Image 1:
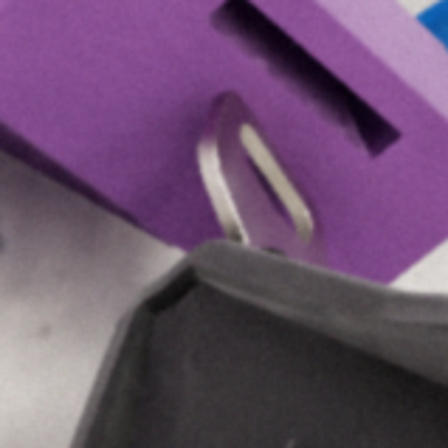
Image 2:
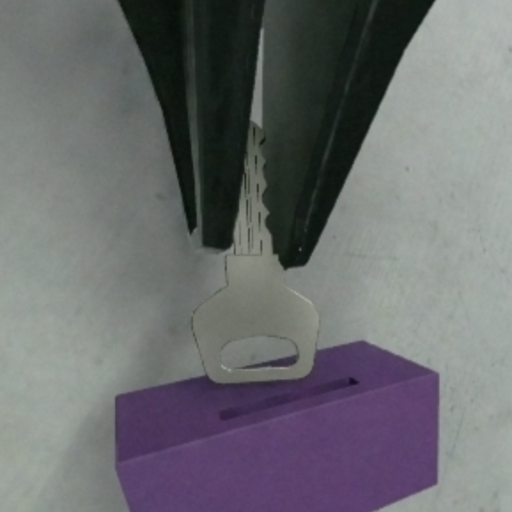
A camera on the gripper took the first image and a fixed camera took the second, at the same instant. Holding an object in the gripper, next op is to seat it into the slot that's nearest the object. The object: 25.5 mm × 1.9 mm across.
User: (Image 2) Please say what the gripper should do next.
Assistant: Tilt the object's rear end 5° to the left and 12° nearer to the camera, pivoting on its leading end. Twist it 12° anticlockwise, as seen from its rear end. Move the object 6 mm to the right and 7 mm nearer to the camera. Then slide it straight in.

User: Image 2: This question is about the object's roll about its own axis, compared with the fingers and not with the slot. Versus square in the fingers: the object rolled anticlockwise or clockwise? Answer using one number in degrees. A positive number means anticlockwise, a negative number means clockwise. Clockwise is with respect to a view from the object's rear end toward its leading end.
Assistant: -15

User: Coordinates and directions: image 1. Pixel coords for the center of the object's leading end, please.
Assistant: (270, 152)

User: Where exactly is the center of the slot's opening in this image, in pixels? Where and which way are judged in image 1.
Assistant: (308, 79)

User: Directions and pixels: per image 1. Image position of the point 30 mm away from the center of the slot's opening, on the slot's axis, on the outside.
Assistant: (387, 275)

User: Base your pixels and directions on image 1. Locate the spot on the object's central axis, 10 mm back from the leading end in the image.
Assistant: (268, 215)

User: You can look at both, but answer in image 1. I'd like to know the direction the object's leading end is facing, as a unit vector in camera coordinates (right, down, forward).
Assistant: [0.02, -0.56, 0.83]

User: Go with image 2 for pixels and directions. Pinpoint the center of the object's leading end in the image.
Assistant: (261, 381)

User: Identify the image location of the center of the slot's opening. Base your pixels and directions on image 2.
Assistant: (292, 396)

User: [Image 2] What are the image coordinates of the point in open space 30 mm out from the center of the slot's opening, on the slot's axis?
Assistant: (270, 233)

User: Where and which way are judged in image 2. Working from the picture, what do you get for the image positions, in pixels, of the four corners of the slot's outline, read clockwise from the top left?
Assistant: (216, 411), (350, 376), (360, 383), (221, 421)

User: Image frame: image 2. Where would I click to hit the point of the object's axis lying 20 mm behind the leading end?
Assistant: (255, 283)

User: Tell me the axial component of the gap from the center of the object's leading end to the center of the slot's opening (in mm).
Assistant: 1

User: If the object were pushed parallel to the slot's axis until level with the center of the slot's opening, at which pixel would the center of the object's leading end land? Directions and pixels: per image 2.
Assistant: (262, 387)

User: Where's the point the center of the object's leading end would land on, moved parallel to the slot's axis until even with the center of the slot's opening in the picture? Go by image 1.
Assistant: (268, 145)

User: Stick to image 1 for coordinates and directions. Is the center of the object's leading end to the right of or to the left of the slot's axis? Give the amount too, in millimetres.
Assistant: 6 mm left
